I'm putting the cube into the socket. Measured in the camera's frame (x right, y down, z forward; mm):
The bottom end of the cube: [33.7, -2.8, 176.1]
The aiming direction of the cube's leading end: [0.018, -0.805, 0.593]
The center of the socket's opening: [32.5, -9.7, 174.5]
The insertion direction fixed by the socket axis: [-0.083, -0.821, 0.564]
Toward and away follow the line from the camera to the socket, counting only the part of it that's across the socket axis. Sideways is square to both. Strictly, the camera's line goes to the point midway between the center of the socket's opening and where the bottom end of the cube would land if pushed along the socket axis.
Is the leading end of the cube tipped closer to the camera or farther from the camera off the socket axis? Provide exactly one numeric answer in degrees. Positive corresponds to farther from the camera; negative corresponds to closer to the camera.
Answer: 3
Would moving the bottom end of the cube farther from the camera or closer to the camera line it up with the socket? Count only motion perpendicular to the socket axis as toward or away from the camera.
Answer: closer
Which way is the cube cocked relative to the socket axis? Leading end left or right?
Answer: right
